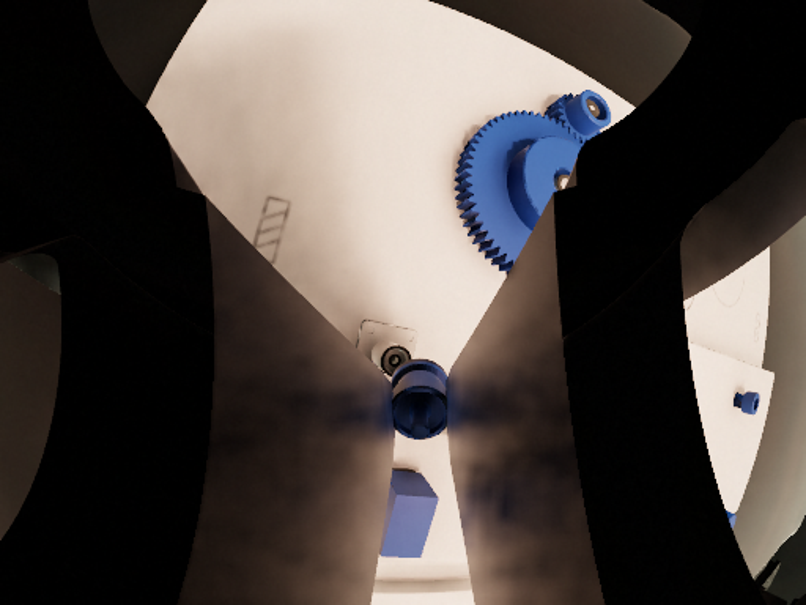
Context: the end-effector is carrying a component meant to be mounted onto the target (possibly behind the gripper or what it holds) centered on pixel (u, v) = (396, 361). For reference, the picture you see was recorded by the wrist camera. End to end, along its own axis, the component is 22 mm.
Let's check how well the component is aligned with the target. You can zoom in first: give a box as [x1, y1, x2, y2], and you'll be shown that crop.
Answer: [330, 310, 490, 470]
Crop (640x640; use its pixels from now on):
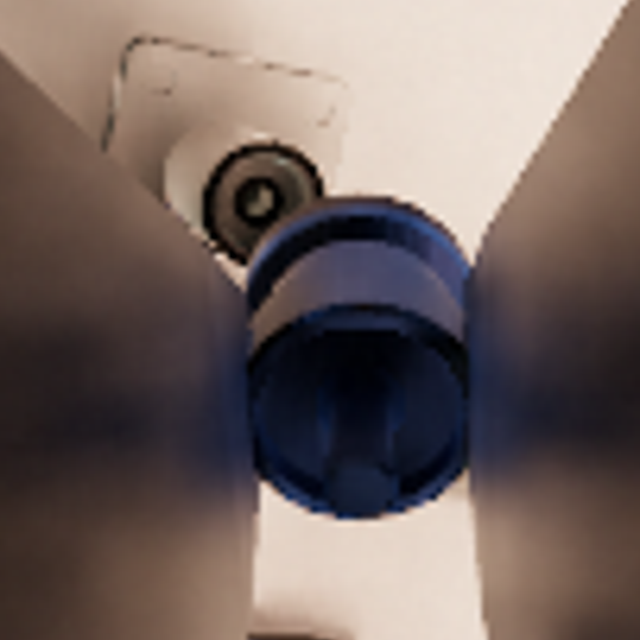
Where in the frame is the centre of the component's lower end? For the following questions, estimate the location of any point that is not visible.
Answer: [359, 299]
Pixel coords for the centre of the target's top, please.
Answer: [266, 206]
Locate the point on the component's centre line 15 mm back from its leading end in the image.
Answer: [360, 417]
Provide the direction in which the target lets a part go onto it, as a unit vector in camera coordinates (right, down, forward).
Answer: [-0.24, 0.01, 0.97]
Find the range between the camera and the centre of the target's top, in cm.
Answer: 9.5 cm
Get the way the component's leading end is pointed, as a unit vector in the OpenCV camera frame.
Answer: [0.04, -0.21, 0.98]
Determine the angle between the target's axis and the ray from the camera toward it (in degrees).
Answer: 16 degrees
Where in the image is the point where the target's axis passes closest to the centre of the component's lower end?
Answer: [285, 219]
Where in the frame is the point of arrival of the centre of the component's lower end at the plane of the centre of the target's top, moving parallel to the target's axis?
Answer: [336, 283]
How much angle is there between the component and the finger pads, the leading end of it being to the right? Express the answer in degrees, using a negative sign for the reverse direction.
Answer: 0
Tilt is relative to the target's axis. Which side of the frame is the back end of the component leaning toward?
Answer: Left
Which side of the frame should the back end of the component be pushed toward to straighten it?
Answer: Right
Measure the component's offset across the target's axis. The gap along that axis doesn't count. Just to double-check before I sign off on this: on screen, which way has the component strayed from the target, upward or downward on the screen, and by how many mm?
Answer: Downward, 5.3 mm
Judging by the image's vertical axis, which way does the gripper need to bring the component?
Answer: Up
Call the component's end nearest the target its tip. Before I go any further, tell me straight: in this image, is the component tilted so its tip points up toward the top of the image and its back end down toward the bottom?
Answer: Yes
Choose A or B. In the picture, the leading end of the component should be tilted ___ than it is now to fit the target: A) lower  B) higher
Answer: A
